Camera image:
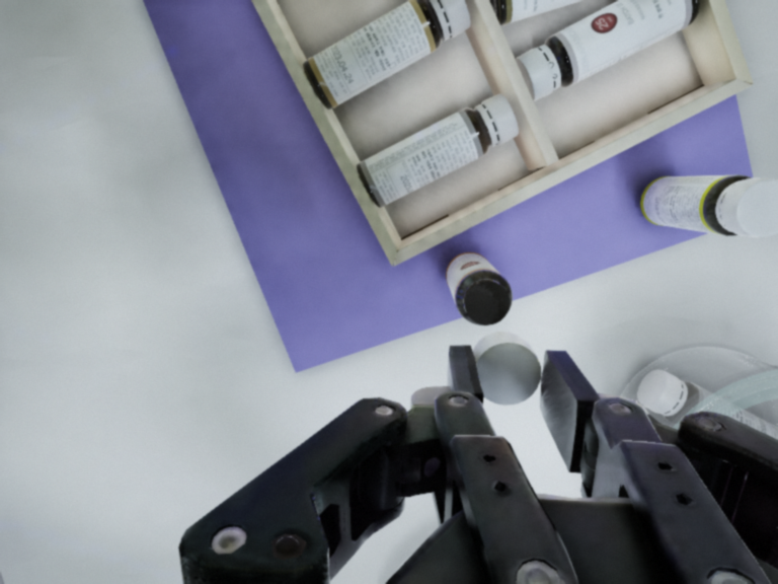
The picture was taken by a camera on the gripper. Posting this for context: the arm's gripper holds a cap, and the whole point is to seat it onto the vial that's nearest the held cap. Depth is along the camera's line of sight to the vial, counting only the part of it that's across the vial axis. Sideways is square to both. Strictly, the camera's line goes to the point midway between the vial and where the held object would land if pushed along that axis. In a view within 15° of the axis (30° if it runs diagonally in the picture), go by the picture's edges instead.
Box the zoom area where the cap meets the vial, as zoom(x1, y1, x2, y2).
zoom(410, 260, 570, 420)
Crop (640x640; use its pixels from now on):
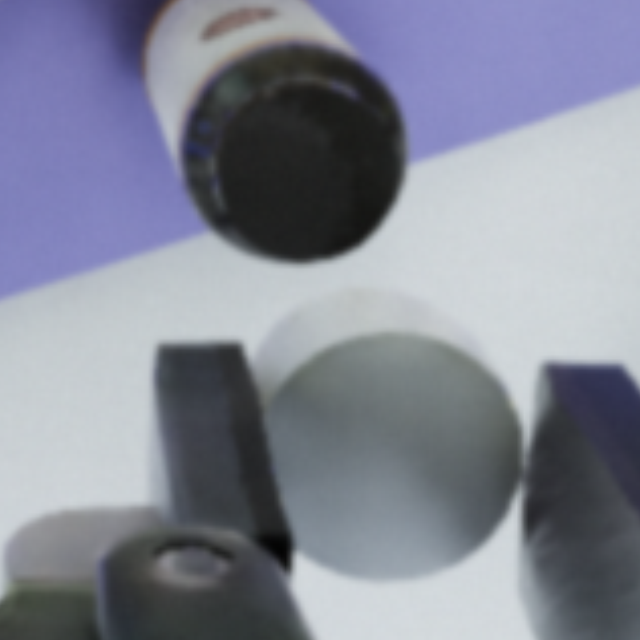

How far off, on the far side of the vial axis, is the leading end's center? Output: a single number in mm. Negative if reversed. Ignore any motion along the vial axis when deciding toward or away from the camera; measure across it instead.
10

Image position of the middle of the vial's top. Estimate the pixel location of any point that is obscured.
(308, 175)

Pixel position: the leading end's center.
(363, 402)

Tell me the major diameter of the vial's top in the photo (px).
184 px

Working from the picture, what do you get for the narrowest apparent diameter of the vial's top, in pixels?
173 px

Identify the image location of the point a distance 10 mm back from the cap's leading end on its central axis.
(382, 444)

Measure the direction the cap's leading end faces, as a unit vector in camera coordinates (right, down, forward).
[0.07, -0.20, 0.98]

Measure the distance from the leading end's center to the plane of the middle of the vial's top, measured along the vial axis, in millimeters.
35 mm

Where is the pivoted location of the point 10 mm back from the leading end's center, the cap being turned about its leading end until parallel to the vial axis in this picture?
(384, 445)

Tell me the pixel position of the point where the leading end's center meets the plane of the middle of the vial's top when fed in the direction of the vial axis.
(303, 285)

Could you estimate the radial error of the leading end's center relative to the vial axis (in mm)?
11 mm
